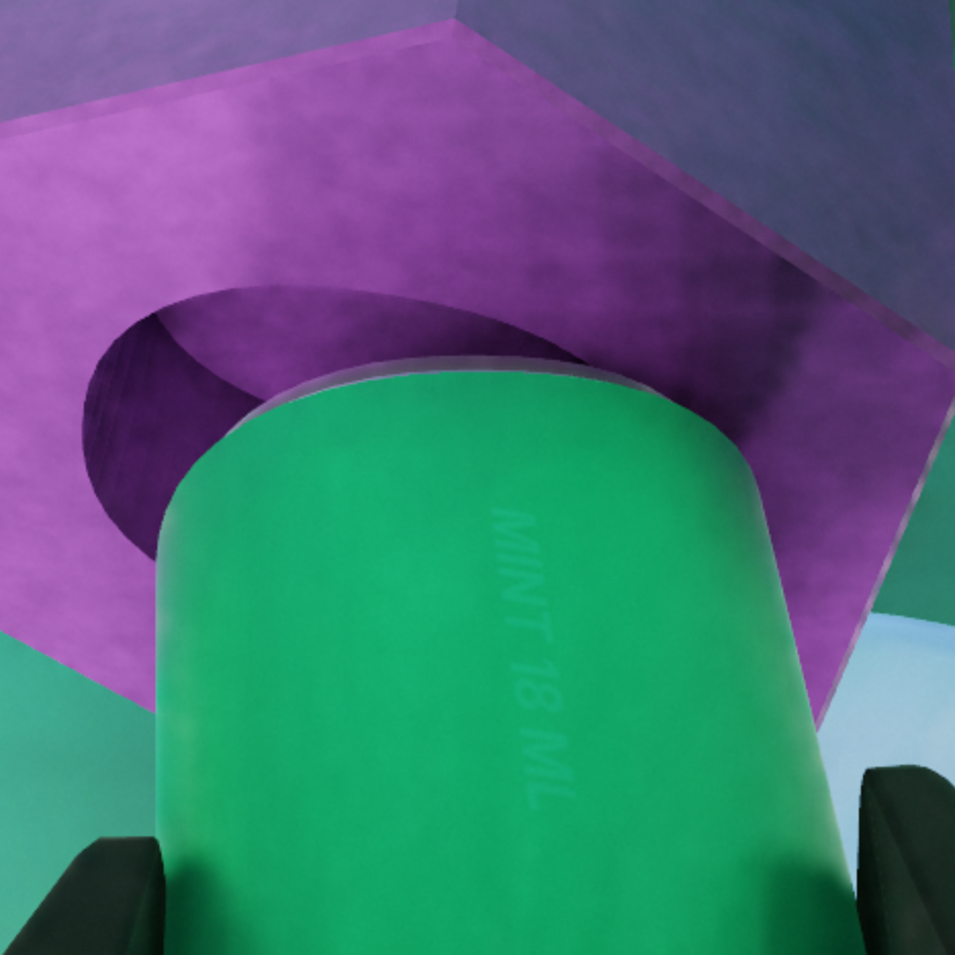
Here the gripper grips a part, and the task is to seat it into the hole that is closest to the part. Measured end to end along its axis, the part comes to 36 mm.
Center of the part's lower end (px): x=450, y=489
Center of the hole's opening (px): x=366, y=474
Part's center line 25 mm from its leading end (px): x=503, y=941
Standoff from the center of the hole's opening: 3.5 mm
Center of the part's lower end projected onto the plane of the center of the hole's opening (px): x=458, y=436

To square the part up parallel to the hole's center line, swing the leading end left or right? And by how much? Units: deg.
Right, 11 deg

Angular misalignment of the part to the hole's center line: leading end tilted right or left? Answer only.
Left

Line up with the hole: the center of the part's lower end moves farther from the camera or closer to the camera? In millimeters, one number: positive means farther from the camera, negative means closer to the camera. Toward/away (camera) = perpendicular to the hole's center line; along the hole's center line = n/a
4.4

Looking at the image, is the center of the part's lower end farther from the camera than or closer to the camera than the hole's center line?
Closer

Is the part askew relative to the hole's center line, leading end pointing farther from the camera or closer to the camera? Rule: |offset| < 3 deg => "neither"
neither

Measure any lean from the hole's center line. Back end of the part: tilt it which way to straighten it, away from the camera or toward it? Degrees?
Away from the camera, 2°
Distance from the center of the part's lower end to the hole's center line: 6.3 mm
